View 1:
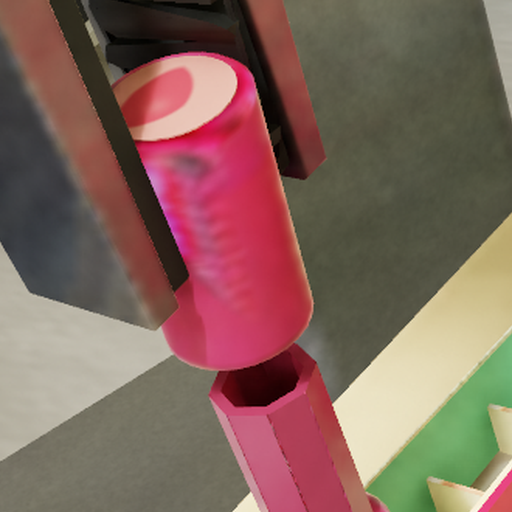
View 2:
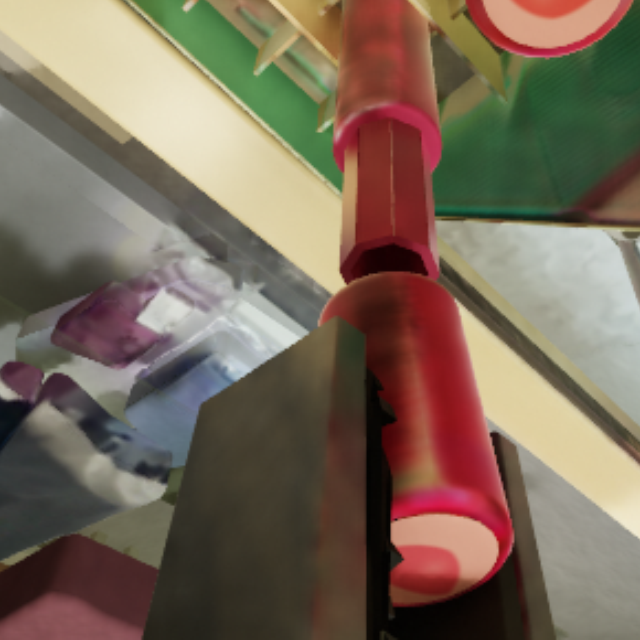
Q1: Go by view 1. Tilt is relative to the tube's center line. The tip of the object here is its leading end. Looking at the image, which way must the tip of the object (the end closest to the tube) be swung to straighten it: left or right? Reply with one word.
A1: right
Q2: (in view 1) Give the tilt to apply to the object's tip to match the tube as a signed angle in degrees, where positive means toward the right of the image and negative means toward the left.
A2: +4°
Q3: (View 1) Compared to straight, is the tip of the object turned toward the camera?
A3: No
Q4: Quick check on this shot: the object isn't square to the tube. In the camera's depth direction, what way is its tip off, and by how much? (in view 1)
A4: Away from the camera, 5°
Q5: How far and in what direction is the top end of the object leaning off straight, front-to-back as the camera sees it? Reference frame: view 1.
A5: 5° toward the camera
